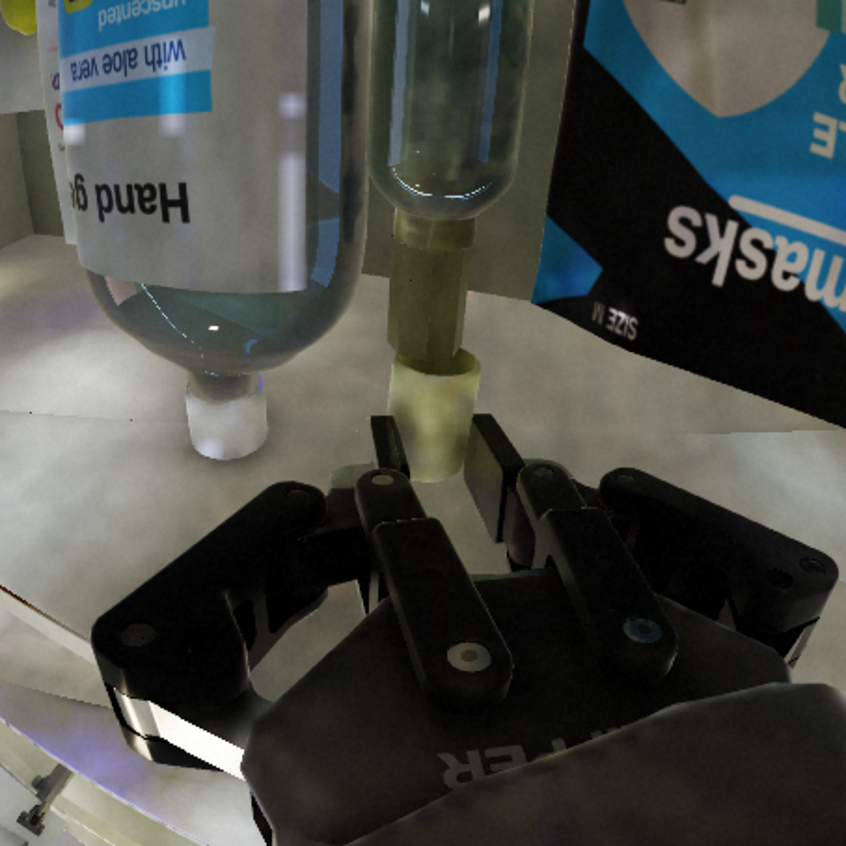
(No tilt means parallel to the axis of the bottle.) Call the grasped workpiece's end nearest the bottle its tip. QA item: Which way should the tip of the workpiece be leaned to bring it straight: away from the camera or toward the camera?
The tip should be leaned 5° toward the camera.
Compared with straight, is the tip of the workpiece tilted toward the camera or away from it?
The tip is tilted 5° away from the camera.
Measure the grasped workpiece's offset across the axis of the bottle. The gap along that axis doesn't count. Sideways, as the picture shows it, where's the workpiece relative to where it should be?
Too far right
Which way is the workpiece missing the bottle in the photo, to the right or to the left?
It's missing it to the right.
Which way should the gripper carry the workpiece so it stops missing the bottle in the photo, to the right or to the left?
It should carry it to the left.
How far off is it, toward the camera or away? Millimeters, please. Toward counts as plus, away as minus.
+2.6 mm
